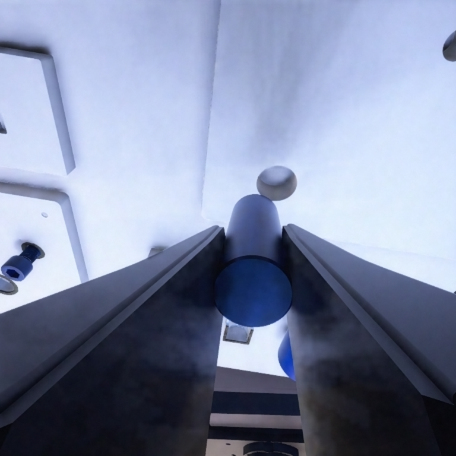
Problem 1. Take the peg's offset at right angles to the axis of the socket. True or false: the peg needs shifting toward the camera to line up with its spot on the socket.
False
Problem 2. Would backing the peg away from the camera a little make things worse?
No
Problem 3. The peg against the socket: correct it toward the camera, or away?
away
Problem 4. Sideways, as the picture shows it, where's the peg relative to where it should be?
Too far left
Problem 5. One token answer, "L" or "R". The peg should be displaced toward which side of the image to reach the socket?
R
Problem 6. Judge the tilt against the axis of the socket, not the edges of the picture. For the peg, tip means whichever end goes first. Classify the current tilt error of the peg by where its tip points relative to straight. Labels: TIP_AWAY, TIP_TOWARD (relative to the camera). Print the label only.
TIP_AWAY
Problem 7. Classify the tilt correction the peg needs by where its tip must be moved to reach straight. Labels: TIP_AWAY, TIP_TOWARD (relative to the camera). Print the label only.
TIP_TOWARD
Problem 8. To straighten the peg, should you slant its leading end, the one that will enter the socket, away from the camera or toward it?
toward
